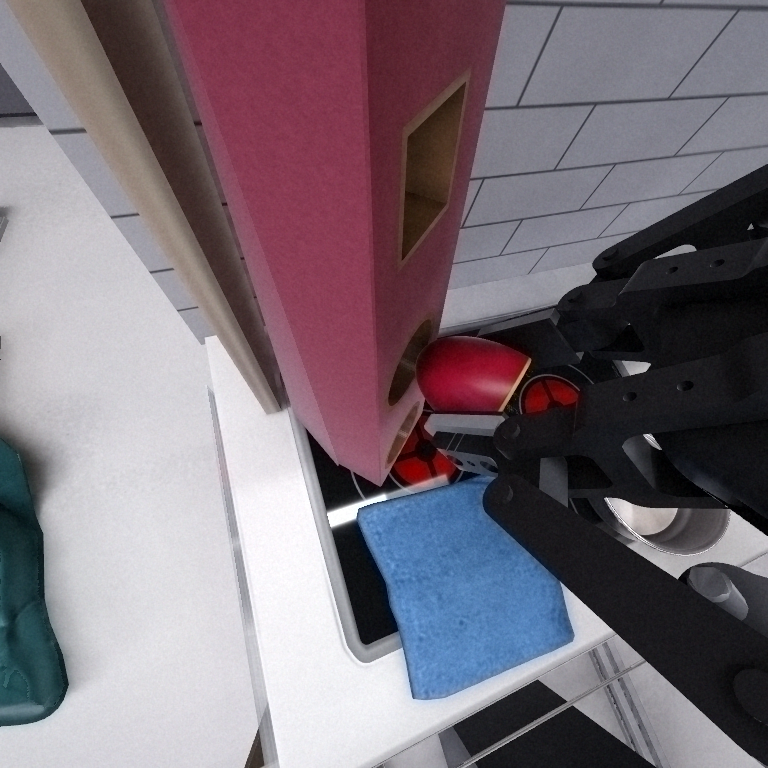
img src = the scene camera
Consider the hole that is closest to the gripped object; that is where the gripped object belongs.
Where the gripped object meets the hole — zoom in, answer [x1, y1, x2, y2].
[360, 260, 540, 440]
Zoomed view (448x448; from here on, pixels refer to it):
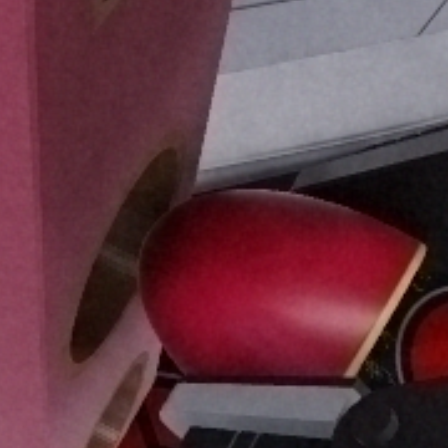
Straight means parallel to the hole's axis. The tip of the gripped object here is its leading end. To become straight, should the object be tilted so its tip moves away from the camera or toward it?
It should be tilted so its tip moves toward the camera.
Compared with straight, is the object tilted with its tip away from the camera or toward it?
It's tilted with its tip away from the camera.
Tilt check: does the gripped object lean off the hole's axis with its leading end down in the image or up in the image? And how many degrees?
up, 5 degrees
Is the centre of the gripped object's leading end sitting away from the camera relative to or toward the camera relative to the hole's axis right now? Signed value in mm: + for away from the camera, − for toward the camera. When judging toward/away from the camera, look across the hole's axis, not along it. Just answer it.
6
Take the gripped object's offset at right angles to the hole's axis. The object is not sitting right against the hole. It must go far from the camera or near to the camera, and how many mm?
Near to the camera, by 6 mm.
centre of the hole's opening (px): (126, 258)
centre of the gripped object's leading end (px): (148, 236)
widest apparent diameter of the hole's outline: 235 px
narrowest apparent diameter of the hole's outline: 49 px
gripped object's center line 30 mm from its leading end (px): (306, 323)
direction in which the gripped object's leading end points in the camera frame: [-0.82, -0.50, 0.28]
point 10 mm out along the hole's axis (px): (181, 282)
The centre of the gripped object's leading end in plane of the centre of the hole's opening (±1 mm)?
yes
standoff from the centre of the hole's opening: 1 mm
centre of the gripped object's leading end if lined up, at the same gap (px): (129, 259)
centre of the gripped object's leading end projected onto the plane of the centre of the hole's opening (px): (144, 234)
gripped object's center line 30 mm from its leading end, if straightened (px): (314, 309)
